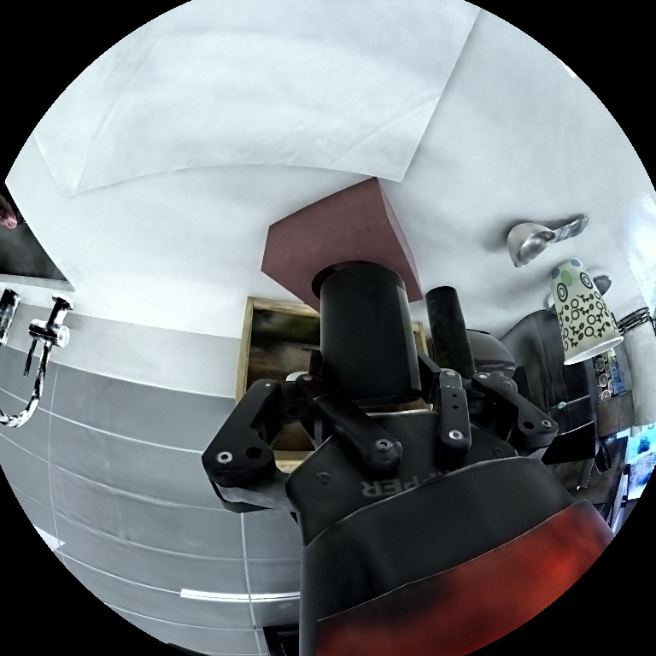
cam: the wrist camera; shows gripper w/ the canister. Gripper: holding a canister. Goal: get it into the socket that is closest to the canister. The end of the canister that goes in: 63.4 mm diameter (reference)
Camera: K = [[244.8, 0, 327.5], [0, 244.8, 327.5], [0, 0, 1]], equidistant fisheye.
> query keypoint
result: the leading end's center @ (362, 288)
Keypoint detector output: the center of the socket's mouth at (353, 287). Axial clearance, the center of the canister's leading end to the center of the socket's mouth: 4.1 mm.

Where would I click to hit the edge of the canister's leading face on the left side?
(321, 292)

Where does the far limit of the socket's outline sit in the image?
(356, 307)

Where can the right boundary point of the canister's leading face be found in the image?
(403, 285)

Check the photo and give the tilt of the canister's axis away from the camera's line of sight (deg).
58 degrees

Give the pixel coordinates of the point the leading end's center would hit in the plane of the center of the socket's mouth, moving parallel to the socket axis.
(362, 284)

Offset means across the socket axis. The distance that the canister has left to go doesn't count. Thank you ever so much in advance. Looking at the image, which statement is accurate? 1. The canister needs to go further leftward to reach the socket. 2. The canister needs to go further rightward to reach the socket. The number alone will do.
1

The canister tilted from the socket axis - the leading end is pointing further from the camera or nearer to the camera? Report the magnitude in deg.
nearer, 1 degree

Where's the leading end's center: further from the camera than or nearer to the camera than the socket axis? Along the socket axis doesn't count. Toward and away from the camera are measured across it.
nearer
